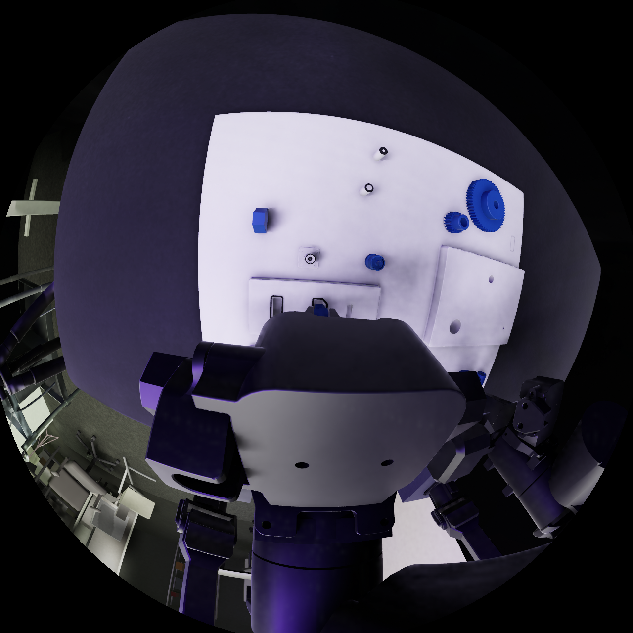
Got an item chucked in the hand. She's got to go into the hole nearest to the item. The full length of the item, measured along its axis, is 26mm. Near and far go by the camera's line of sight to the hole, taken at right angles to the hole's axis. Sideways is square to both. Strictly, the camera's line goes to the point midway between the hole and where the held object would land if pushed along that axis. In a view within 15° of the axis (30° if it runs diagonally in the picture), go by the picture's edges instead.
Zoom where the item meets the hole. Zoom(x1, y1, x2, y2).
zoom(260, 270, 360, 370)
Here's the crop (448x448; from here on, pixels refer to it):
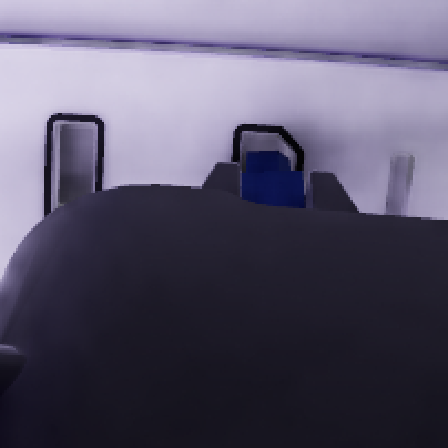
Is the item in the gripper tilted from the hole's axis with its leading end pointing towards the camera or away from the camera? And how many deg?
Towards, 15°
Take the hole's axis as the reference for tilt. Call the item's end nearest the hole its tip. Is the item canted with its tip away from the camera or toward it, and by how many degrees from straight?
Tip toward the camera, 15°
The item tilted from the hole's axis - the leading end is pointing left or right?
Right
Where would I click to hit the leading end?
[269, 187]
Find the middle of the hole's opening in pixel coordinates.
[266, 181]
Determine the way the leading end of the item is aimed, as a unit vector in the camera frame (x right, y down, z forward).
[0.00, -0.59, 0.81]
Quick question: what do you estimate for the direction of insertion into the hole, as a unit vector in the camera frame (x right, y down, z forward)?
[-0.10, -0.31, 0.94]
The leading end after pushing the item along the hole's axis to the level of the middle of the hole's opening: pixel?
[266, 180]
